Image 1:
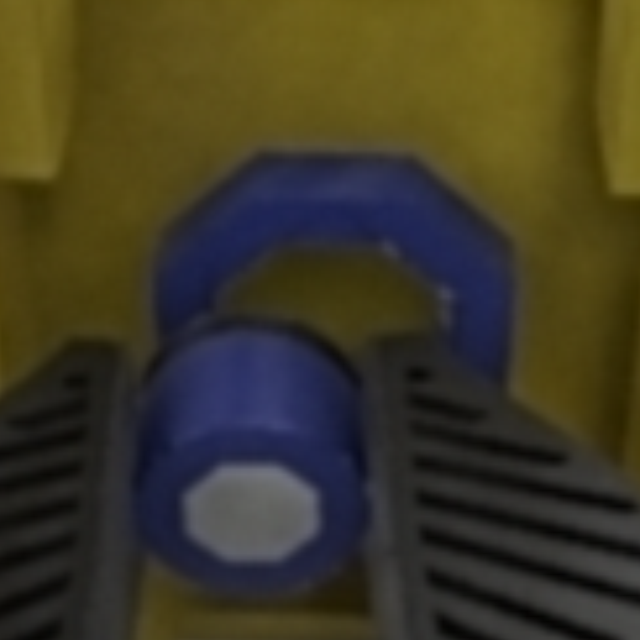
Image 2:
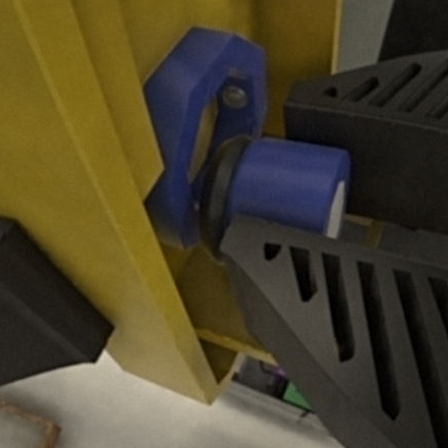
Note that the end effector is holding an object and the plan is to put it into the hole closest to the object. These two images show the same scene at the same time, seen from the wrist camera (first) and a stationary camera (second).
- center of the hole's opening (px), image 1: x=331, y=341
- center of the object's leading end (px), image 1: x=249, y=384
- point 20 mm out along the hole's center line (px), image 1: x=325, y=482
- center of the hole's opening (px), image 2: x=225, y=144
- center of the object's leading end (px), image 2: x=221, y=197
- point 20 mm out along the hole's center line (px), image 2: x=337, y=174
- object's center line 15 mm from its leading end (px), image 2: x=308, y=213
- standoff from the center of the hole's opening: 2.5 mm
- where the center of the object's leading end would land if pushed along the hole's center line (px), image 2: x=207, y=193
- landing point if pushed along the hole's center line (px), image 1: x=251, y=368

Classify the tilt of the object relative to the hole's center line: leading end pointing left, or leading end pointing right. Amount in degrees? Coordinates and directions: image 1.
left, 4°

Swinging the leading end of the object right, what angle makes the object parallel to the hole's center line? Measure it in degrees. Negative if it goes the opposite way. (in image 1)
4

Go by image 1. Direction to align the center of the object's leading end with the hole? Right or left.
right

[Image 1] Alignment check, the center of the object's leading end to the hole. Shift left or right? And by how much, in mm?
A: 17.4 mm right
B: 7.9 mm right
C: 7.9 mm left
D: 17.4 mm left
B

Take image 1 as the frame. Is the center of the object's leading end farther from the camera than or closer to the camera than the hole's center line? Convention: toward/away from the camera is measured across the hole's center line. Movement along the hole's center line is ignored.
farther

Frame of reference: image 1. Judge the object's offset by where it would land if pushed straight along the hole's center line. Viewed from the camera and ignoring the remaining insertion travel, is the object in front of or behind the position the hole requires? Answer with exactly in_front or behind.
behind

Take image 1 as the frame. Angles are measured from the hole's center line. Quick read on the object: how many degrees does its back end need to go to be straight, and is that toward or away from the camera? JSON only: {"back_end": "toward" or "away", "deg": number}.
{"back_end": "away", "deg": 4}

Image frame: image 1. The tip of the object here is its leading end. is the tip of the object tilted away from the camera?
yes

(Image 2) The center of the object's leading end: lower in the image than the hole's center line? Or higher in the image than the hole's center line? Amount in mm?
lower, 8.9 mm

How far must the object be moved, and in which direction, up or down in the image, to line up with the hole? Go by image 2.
8.9 mm up
